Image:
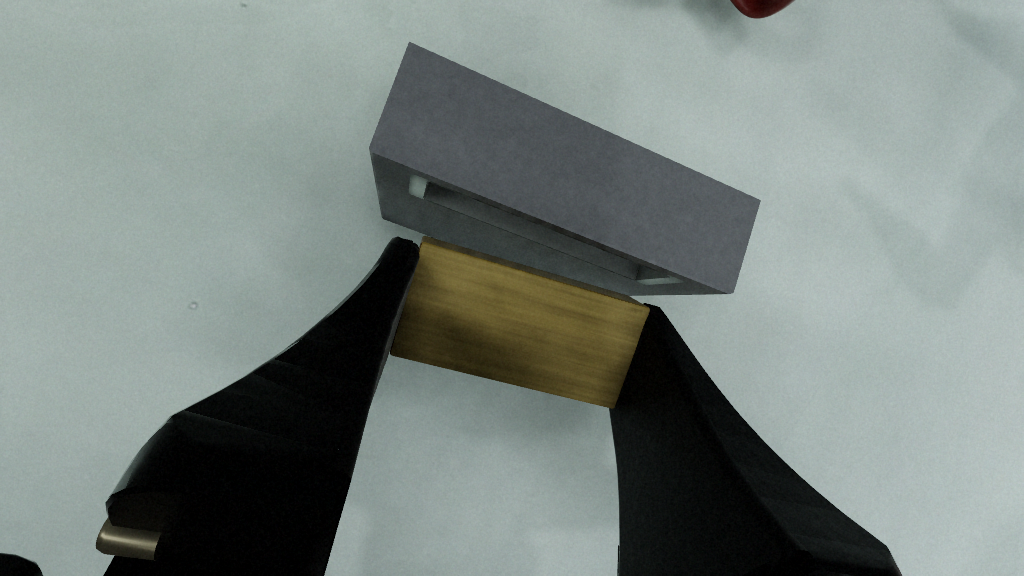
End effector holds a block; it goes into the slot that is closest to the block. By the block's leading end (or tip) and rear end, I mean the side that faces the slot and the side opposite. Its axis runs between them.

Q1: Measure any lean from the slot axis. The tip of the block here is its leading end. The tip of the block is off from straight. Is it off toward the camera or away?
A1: toward
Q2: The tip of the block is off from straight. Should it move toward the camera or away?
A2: away
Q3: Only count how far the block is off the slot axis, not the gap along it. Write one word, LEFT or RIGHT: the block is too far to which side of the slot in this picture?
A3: RIGHT
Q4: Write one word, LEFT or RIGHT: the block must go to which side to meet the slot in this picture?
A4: LEFT
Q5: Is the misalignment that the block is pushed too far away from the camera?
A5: Yes
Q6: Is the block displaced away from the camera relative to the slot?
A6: Yes
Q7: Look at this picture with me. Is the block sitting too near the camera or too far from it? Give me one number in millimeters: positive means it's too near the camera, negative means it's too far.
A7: -1.8 mm
